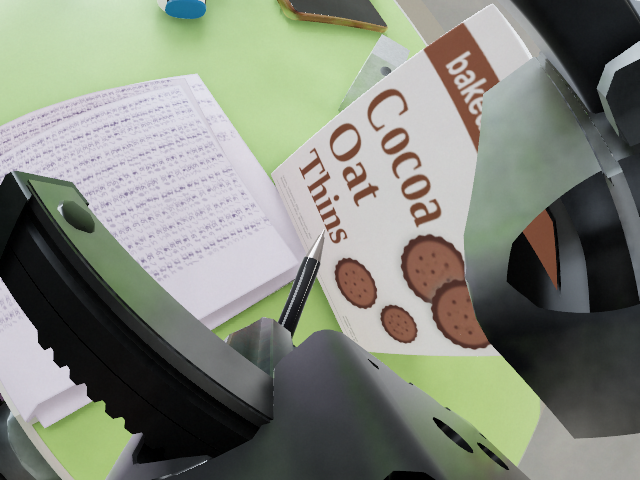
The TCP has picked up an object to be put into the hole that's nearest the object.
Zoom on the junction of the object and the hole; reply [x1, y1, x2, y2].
[190, 0, 510, 320]
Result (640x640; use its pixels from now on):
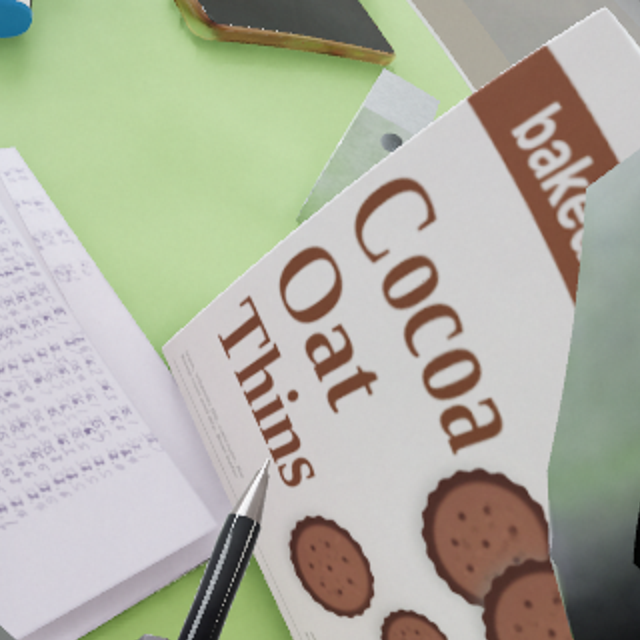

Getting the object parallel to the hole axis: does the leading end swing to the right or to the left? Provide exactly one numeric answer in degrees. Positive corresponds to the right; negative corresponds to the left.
1

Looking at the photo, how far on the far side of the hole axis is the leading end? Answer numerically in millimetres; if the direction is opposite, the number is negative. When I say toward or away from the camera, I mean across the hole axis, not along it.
-9

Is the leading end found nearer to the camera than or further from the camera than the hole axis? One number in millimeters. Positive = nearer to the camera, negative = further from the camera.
9

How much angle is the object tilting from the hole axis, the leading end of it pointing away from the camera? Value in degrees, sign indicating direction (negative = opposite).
0

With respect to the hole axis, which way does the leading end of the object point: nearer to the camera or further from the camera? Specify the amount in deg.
0°
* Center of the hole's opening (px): (391, 142)
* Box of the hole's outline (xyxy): [380, 132, 403, 152]
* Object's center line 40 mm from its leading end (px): (203, 626)
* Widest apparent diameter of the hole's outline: 24 px
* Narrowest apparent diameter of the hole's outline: 19 px
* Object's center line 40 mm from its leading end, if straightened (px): (200, 625)
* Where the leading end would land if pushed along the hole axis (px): (404, 126)
